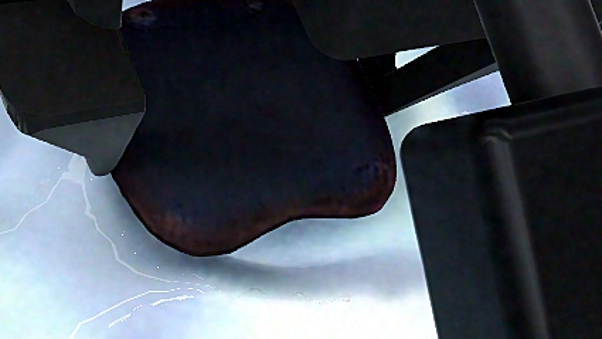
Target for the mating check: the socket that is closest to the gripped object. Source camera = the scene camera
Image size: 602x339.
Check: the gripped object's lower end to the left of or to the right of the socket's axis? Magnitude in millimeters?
Left, 4.3 mm

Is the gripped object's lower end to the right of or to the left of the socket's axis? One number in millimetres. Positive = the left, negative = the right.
4.3

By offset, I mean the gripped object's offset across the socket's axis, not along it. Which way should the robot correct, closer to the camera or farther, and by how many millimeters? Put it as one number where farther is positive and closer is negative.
+2.2 mm

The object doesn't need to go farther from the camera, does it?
Yes, it does.

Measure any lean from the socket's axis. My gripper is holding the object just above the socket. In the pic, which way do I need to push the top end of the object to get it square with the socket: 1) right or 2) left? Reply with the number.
2

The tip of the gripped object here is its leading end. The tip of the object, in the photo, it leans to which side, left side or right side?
left

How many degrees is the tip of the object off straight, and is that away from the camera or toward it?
6°, away from the camera
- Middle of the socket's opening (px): (262, 141)
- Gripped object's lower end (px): (247, 118)
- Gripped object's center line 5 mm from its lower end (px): (251, 107)
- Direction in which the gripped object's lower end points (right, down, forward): [-0.36, 0.41, 0.84]
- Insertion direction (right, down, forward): [-0.19, 0.52, 0.83]
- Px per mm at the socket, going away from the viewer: 2.8
